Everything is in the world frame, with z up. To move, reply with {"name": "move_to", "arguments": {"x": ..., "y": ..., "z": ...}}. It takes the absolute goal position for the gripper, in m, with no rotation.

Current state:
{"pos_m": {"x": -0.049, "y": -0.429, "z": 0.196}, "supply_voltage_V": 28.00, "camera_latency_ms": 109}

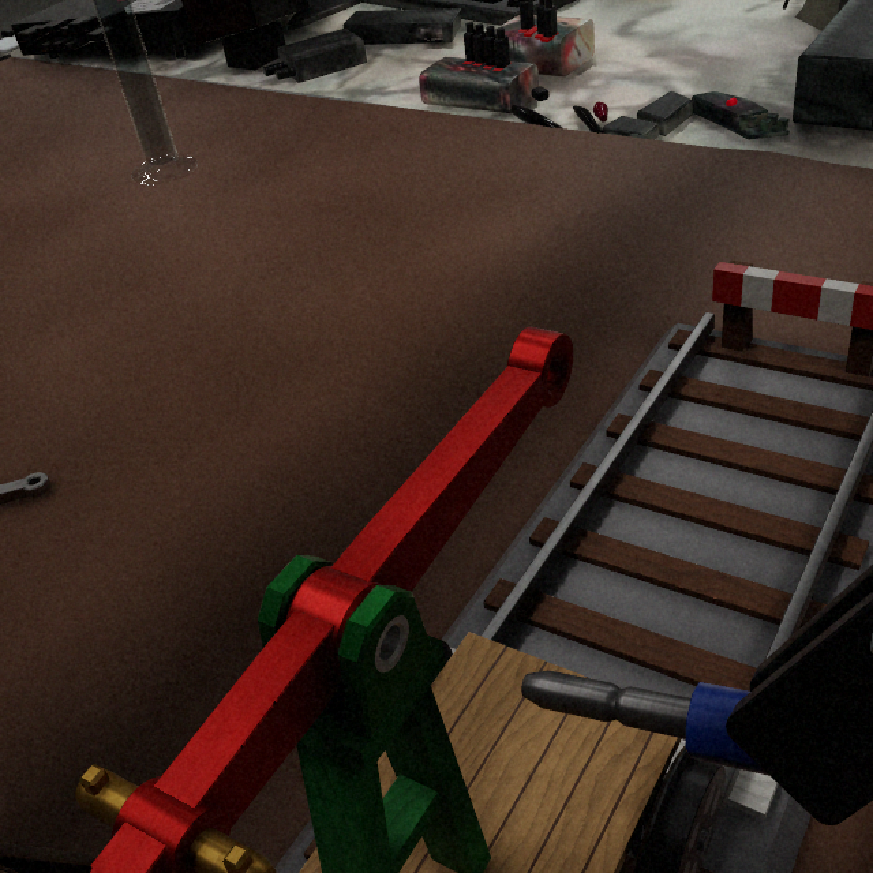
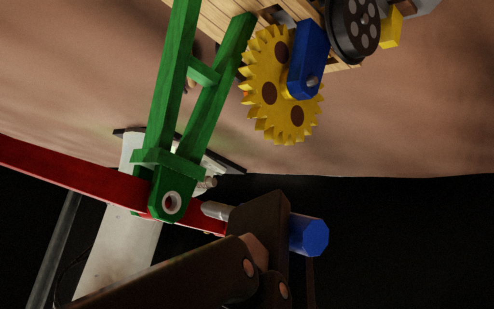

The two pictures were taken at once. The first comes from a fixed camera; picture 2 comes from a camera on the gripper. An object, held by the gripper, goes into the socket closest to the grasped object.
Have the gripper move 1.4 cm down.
{"name": "move_to", "arguments": {"x": -0.049, "y": -0.429, "z": 0.182}}
